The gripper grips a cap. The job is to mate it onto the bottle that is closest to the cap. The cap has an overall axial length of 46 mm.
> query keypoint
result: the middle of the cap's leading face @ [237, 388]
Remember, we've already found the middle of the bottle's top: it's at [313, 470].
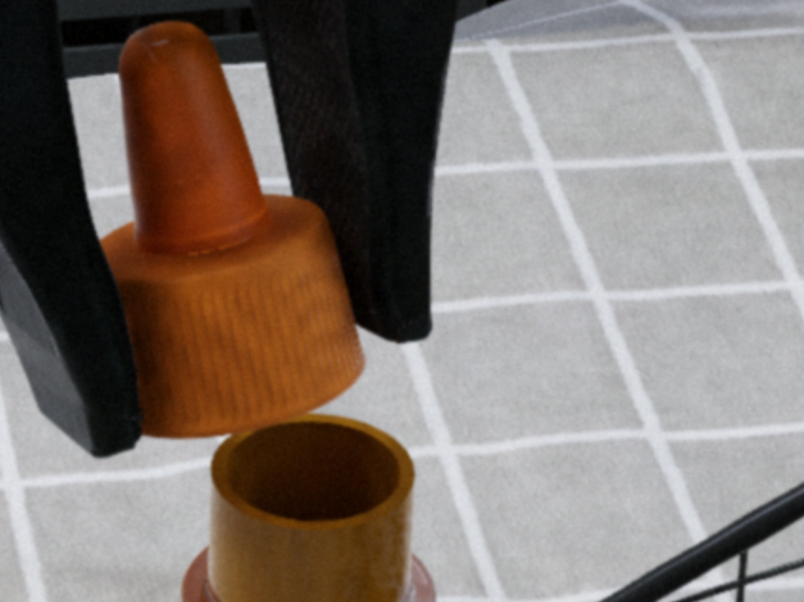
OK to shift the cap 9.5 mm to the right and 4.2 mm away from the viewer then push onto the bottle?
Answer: Not yet. Tilt the cap's top 12 deg to the right and 13 deg toward the viewer, pivoting on its lower end. Then make that move, and guide it straight on.
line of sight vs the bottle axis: 55 deg
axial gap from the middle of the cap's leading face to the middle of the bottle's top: 14.6 mm
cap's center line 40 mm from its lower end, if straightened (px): [244, 100]
